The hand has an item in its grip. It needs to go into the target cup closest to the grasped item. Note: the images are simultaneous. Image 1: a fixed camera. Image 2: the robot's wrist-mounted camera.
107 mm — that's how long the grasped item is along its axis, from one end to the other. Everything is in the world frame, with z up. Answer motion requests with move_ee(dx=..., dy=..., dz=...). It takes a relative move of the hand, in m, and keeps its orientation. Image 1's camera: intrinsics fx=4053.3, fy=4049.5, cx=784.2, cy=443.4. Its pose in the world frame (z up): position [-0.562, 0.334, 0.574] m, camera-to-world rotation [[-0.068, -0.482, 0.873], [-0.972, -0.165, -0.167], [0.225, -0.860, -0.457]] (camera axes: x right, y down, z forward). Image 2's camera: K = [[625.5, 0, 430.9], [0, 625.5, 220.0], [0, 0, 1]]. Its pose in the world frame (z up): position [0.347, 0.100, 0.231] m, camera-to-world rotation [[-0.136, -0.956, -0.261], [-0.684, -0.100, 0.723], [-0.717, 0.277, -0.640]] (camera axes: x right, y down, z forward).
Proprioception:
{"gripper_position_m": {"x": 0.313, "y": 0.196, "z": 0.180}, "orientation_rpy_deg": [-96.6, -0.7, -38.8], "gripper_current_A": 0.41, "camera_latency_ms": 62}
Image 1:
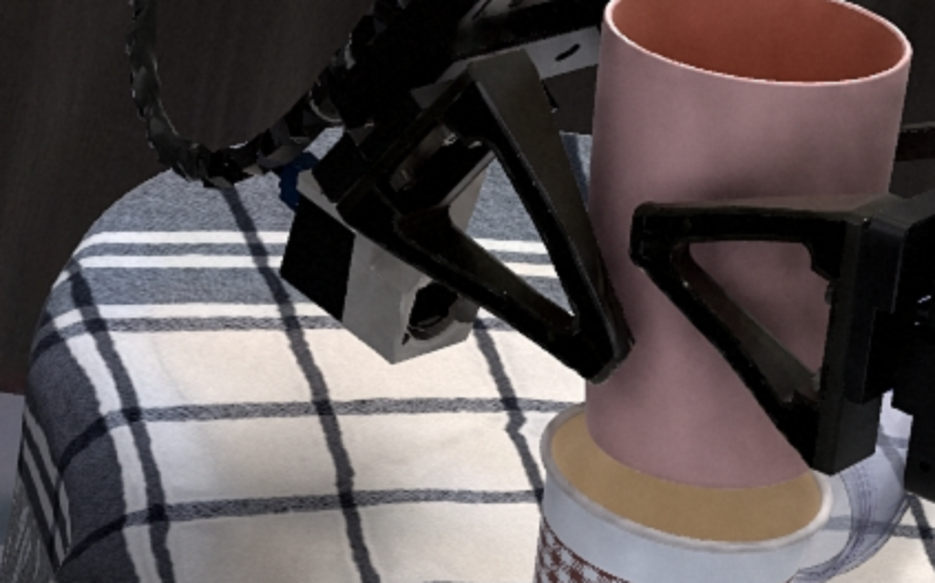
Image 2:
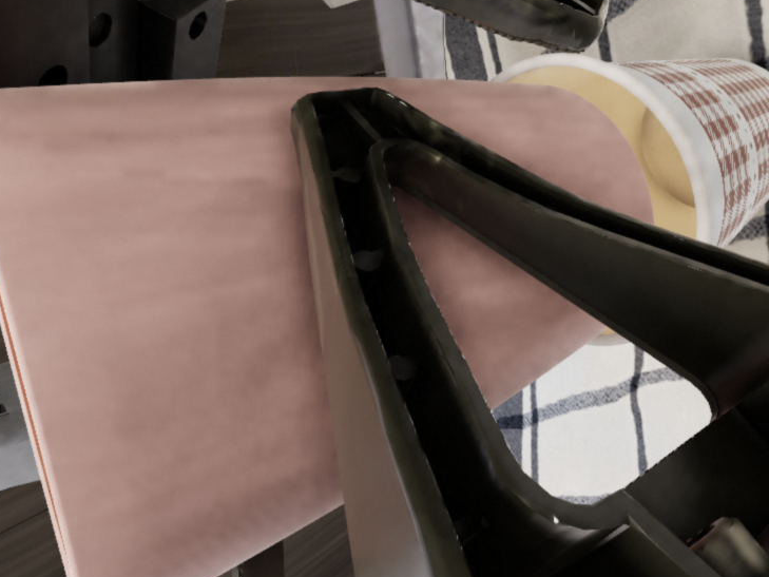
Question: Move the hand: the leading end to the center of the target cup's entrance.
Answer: move_ee(dx=-0.001, dy=0.002, dz=-0.008)

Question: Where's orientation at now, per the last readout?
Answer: [-96.6, -0.7, -38.8]
